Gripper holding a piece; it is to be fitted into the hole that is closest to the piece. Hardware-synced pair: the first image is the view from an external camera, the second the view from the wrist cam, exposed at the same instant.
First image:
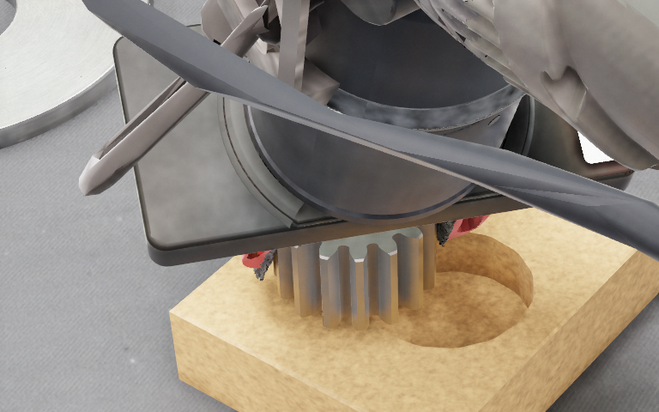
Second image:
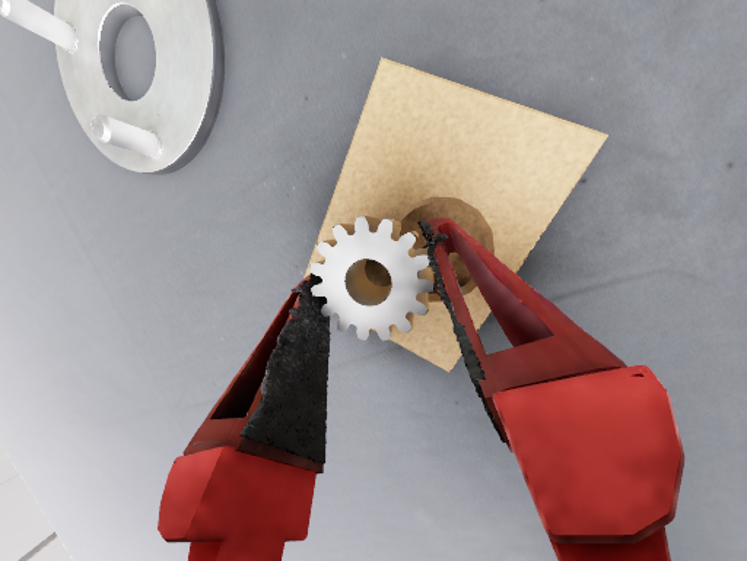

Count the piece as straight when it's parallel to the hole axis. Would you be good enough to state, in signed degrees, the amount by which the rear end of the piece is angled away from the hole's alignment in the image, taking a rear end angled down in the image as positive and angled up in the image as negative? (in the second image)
+2°
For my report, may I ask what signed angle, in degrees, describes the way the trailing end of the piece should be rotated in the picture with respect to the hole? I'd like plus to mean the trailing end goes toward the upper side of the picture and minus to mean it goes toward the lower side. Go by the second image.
+2°
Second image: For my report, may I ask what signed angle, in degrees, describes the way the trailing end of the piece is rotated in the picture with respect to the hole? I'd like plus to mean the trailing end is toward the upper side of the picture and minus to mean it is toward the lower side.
-2°
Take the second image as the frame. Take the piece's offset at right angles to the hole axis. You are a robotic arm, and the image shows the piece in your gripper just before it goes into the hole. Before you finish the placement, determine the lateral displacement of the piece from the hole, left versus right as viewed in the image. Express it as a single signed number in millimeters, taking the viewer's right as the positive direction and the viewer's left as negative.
-22 mm
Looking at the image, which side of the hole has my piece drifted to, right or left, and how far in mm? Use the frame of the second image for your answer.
Left, 22 mm
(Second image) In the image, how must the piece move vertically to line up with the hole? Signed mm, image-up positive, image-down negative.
+7 mm
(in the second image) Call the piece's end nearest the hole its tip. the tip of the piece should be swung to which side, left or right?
right
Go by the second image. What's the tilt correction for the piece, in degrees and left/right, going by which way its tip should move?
2° right
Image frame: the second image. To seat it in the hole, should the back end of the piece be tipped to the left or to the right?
left
